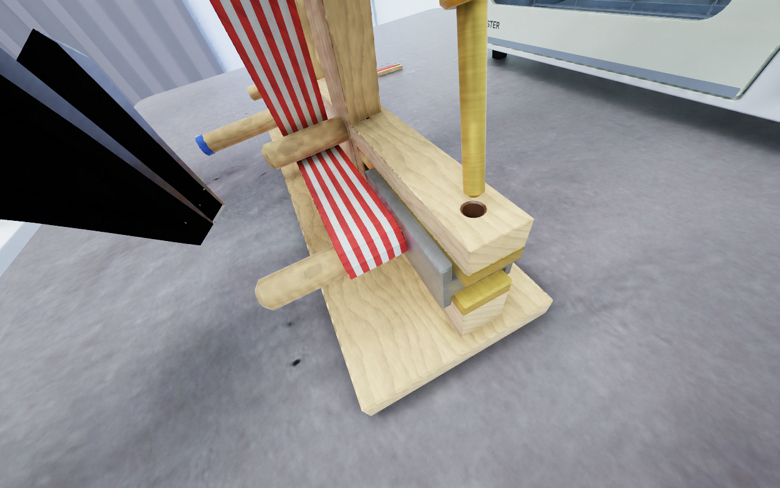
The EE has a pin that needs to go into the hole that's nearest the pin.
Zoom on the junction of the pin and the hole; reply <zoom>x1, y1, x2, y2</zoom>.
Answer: <zoom>410, 60, 600, 250</zoom>
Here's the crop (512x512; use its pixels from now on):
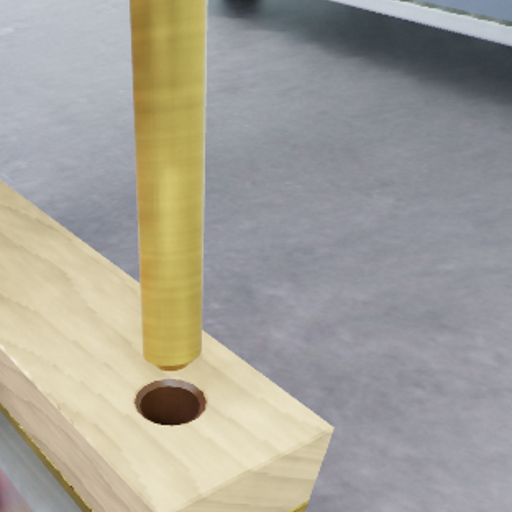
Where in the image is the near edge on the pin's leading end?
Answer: x=170, y=377
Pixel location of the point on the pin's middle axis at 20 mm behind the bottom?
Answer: x=169, y=166
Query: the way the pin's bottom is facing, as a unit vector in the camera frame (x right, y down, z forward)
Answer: [0.20, 0.79, 0.57]
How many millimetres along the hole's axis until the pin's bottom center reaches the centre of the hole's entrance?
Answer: 5.3 mm
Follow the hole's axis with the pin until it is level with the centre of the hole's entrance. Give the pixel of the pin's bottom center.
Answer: x=168, y=400
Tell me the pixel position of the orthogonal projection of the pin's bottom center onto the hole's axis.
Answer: x=173, y=364
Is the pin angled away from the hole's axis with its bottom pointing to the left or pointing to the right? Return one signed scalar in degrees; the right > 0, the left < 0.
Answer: 5
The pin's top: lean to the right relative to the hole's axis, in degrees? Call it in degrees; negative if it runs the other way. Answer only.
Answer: -5
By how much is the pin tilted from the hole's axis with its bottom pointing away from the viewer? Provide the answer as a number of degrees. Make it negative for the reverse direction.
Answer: -13
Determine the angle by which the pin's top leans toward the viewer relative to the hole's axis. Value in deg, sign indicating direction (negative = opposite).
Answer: -13
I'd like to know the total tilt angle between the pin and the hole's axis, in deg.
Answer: 14
